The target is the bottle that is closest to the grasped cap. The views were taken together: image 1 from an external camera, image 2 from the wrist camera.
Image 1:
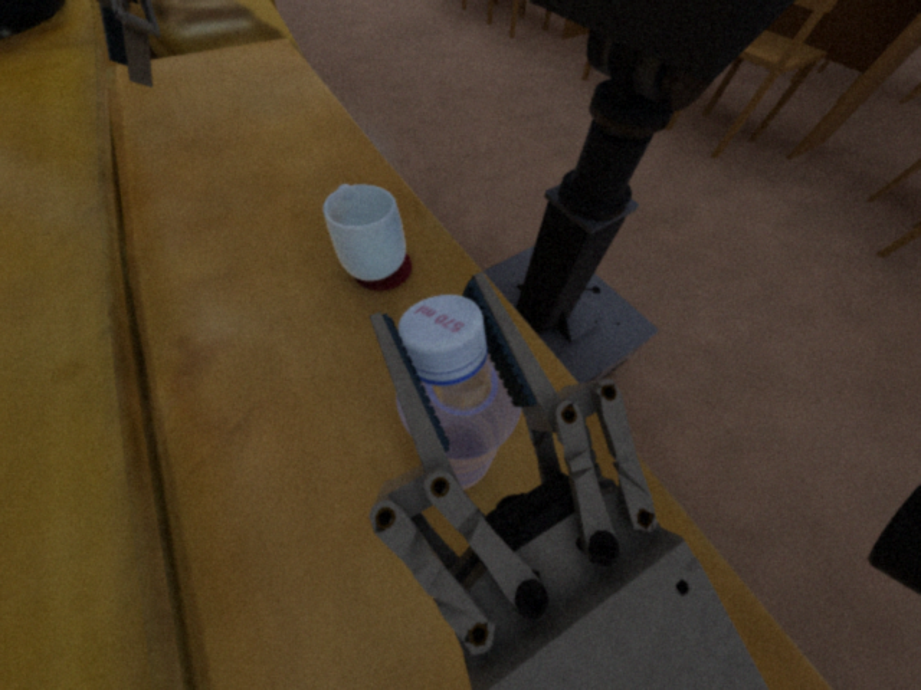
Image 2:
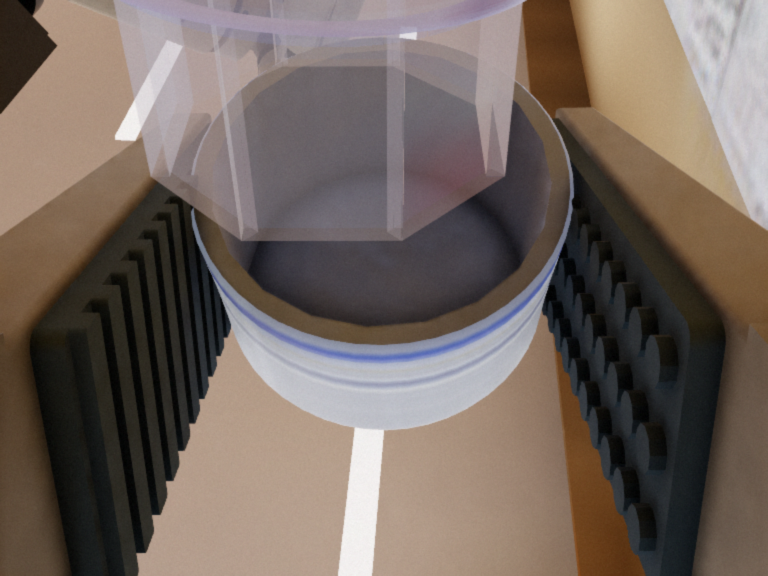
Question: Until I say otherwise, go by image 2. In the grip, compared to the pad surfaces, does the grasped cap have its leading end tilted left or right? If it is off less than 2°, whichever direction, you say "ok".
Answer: ok
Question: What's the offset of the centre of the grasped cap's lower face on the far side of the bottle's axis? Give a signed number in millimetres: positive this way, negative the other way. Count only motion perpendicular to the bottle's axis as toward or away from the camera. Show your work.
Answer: Image 2: leading end at (380, 175), bottle at (333, 137)
Image 1: leading end at (448, 355), bottle at (460, 367)
Let g be the gap along the axis, d the offset away from image 2's camera, and s the offset to the right in image 2
s ≈ 3.9 mm
In image 2 it looks 3.5 mm out along the axis: 0.85 g - 0.53 d + 0.02 s = 3.5
In image 1 it looks 5.0 mm out along the axis: 0.42 g + 0.8 d - 0.42 s = 5.0
Solving: g = 6.9 mm, d = 4.7 mm
=> 4.7
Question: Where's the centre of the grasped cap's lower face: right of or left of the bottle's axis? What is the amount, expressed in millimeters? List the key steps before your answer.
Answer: Leading end at (380, 175), bottle at (333, 137)
Gap along the axis ≈ 6.9 mm
Pushed straight on, it lands at (380, 106)
Its miss has a component of 47.8 px right
Scale that way ≈ 12.35 px/mm
Offset = 47.8 / 12.35 = 3.9 mm
=> right, 3.9 mm
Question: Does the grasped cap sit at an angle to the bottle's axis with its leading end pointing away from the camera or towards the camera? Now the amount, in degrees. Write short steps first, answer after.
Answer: Leading end at (380, 175)
20 mm back along its center line: (384, 287)
If it were straight, that would be at (382, 337)
The difference has a component of 42.6 px away from the camera
At about 6.48 px/mm, that's 42.6 / 6.48 = 6.6 mm
Its back end leans asin(6.6 / 20) = 19° that way, so its leading end points towards the camera
=> towards, 19°
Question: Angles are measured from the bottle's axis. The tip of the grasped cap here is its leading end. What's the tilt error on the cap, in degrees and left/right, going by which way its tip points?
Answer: 2° left
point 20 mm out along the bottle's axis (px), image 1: (461, 345)
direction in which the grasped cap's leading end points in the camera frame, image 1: [0.15, 0.71, 0.69]
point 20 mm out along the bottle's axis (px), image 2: (342, 321)
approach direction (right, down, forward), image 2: [0.00, -0.75, -0.66]
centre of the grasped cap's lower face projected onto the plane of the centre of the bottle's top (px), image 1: (448, 362)
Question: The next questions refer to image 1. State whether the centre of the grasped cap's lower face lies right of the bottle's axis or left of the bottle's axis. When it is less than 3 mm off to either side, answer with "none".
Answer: left
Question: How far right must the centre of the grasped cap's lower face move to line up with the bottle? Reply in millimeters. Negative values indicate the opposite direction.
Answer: 5.5
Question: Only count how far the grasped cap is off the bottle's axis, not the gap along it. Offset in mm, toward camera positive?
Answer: -2.5 mm
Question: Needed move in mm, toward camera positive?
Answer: 2.5 mm
